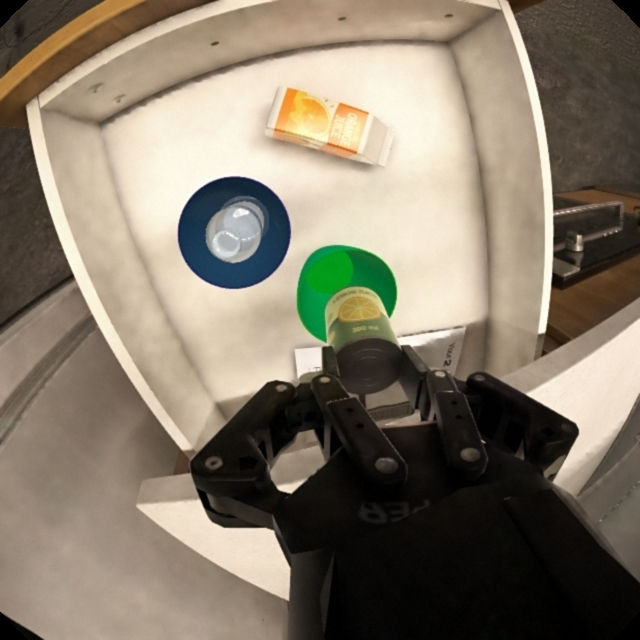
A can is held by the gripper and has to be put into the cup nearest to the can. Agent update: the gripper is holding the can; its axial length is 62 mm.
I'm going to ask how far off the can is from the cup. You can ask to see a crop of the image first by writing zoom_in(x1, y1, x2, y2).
zoom_in(260, 250, 450, 440)
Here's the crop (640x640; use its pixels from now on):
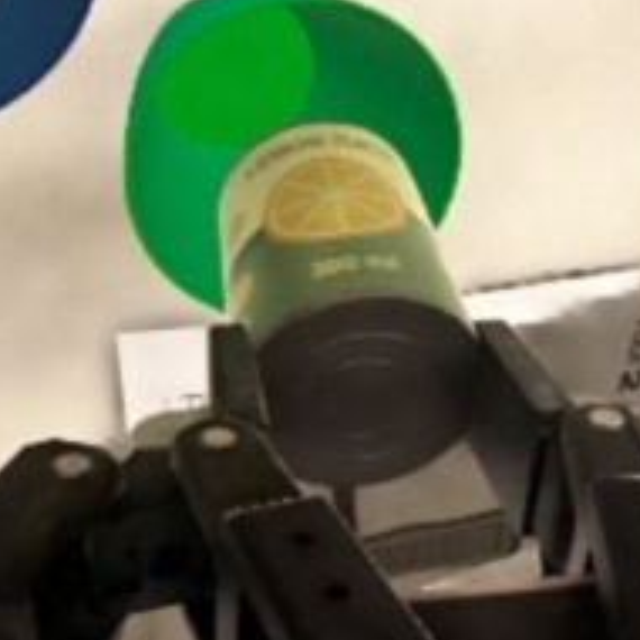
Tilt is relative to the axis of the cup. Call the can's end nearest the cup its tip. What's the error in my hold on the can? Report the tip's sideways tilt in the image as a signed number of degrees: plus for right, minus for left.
7.0°
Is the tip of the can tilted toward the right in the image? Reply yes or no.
yes
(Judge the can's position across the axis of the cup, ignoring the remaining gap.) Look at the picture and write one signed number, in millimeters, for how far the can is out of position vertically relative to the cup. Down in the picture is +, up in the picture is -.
+5.2 mm
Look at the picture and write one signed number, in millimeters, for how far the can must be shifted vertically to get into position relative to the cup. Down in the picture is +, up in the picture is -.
-5.2 mm
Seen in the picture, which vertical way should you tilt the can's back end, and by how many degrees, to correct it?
Up, 7.4°
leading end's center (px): (316, 206)
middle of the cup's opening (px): (300, 169)
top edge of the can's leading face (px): (323, 118)
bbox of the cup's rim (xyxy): [130, 2, 457, 316]
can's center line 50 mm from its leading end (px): (352, 354)
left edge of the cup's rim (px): (130, 179)
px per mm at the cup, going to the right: 4.4
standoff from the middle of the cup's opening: 0.0089 m
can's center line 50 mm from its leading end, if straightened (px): (390, 322)
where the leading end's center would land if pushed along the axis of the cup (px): (306, 190)
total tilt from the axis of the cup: 10.2°
